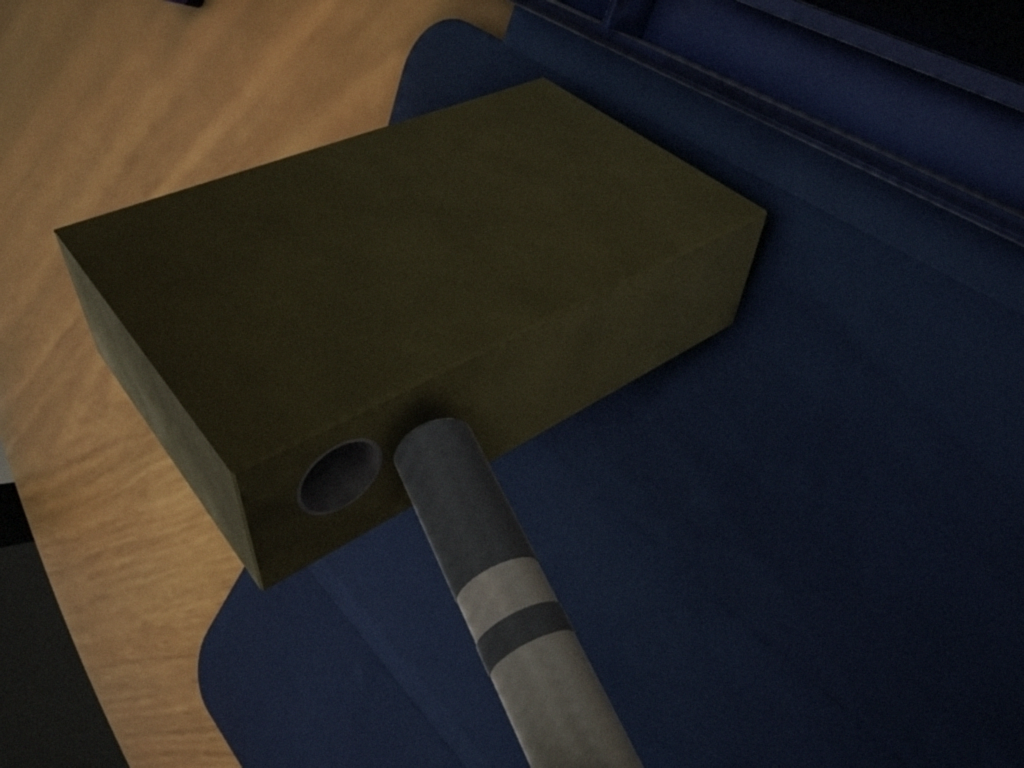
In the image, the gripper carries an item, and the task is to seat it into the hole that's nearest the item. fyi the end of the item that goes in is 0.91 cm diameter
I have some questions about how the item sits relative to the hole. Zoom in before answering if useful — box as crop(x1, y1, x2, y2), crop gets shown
crop(170, 190, 620, 640)
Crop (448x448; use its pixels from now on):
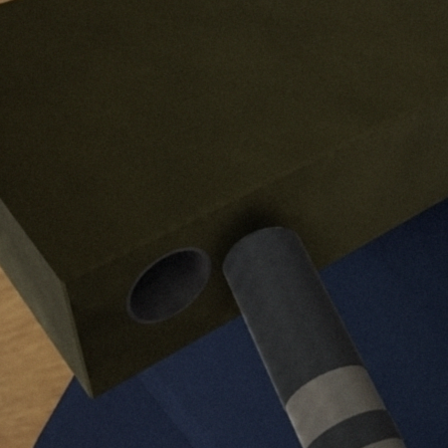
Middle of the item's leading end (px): [259, 250]
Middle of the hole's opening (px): [170, 286]
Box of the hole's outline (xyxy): [130, 250, 207, 320]
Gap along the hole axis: 3 mm
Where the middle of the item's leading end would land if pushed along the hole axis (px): [241, 231]
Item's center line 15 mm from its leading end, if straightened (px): [344, 339]

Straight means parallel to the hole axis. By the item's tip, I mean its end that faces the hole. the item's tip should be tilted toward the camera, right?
no

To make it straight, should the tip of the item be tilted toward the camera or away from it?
The tip should be tilted 2° away from the camera.

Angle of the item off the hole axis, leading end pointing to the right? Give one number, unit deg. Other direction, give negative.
15

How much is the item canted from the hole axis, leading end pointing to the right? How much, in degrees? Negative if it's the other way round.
15
